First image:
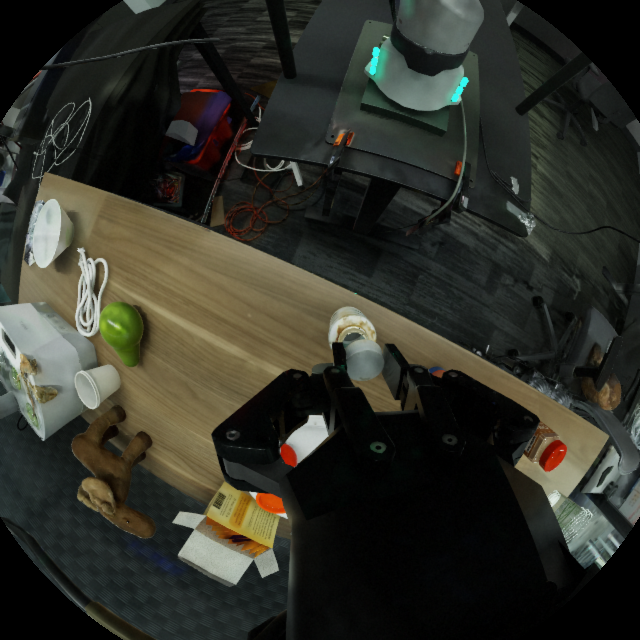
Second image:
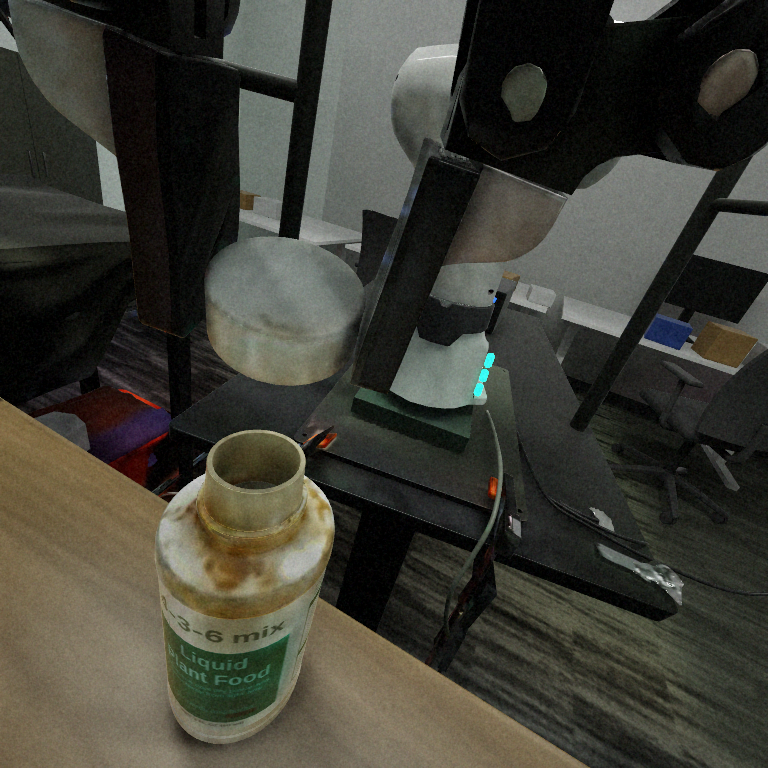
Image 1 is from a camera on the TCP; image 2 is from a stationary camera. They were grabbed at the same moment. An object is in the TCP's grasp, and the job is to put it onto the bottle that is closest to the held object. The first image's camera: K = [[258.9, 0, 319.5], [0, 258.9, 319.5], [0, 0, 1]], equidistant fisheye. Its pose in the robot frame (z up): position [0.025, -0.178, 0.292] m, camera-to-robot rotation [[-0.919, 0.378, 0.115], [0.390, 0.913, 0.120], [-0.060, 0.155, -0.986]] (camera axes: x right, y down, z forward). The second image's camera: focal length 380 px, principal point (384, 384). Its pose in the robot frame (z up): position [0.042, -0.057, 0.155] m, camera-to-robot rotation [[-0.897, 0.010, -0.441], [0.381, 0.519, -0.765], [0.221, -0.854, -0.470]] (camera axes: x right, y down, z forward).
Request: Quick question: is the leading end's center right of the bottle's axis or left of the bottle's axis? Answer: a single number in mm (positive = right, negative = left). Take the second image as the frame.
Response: +3

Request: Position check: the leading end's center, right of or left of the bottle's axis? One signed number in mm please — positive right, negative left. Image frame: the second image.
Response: +3

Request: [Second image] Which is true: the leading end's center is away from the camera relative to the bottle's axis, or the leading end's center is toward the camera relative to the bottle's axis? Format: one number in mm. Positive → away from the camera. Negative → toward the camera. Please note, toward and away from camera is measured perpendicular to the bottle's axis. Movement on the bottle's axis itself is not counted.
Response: 0

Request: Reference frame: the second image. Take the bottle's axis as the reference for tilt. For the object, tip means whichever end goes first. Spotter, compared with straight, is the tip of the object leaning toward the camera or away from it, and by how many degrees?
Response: Away from the camera, 22°

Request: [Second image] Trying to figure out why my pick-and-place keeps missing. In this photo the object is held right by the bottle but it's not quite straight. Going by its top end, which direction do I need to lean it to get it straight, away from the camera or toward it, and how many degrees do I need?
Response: Away from the camera, 22°

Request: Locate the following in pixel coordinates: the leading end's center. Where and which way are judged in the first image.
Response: (362, 355)

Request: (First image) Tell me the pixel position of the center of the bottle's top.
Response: (354, 344)

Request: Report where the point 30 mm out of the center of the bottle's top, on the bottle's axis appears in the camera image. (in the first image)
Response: (357, 355)

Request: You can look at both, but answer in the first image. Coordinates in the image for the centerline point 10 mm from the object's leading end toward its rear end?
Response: (364, 365)

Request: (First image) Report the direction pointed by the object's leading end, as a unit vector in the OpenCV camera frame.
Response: [-0.02, -0.51, 0.86]

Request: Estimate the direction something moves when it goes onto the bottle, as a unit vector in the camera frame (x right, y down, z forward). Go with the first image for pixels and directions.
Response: [0.06, -0.16, 0.99]

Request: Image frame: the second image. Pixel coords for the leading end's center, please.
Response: (285, 329)

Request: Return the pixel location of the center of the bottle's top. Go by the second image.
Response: (258, 457)

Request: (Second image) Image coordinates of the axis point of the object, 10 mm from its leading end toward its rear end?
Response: (290, 287)

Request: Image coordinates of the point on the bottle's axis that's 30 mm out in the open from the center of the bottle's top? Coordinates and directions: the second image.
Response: (268, 337)

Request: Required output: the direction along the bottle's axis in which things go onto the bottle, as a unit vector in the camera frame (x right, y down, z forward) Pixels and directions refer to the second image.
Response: [-0.22, 0.85, 0.47]

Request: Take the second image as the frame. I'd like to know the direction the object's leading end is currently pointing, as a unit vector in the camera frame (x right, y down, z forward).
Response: [-0.28, 0.60, 0.75]

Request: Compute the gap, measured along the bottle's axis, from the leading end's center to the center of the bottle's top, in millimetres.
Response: 32 mm

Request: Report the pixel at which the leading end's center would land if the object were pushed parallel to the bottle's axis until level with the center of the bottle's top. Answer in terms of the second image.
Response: (271, 458)

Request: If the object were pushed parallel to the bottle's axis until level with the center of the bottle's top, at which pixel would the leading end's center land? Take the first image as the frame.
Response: (358, 343)
